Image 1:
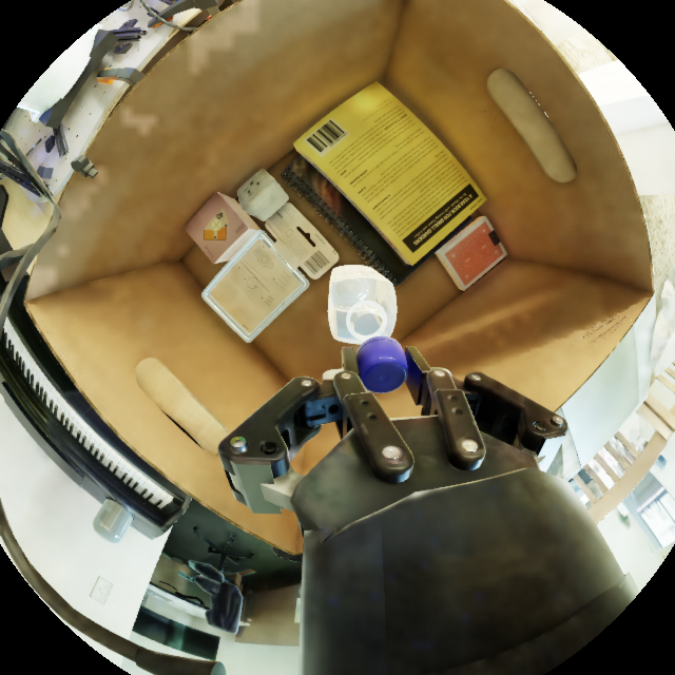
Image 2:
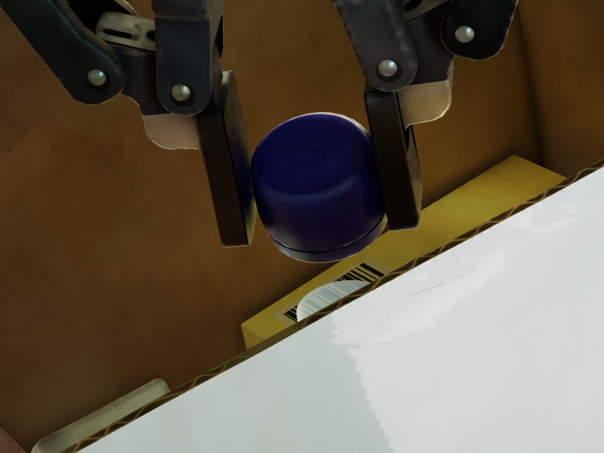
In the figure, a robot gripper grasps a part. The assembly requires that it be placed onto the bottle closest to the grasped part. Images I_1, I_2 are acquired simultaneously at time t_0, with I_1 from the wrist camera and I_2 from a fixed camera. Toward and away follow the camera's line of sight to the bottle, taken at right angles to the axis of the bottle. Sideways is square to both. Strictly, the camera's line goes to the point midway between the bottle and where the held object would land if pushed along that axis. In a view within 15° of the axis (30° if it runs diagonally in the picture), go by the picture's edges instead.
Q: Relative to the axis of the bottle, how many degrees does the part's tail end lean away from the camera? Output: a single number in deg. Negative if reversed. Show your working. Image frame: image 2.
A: If it were straight, the part would be seen about 58° from end-on
It's seen about 43° from end-on
Its tail end leans 58 - 43 = 15° towards the camera, so its leading end points away from the camera
Answer: -15
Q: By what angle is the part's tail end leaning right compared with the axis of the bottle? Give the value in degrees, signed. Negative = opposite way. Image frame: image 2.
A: -3
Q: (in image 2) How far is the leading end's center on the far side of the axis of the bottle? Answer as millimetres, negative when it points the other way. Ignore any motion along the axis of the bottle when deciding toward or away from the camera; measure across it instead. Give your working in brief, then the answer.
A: Image 2: leading end at (328, 216), bottle at (341, 306)
Image 1: leading end at (379, 354), bottle at (369, 328)
Let g be the gap along the axis, d the offset away from image 2's camera, and s the offset to the right in image 2
s ≈ 1.4 mm
In image 2 it looks 21.5 mm out along the axis: 0.82 g + 0.57 d = 21.5
In image 1 it looks 18.0 mm out along the axis: 0.34 g - 0.92 d + 0.2 s = 18.0
Solving: g = 31.5 mm, d = -7.6 mm
Answer: -7.6
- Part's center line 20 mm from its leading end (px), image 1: (383, 375)
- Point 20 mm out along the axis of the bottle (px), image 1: (373, 337)
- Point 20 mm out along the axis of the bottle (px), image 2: (327, 240)
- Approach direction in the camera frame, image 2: [0.17, 0.83, 0.54]
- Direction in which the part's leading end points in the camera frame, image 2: [0.20, 0.65, 0.73]
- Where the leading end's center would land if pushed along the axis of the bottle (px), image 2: (350, 322)
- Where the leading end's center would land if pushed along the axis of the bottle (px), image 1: (372, 337)
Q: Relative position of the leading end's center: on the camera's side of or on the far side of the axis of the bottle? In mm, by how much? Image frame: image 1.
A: Far side, 7.7 mm
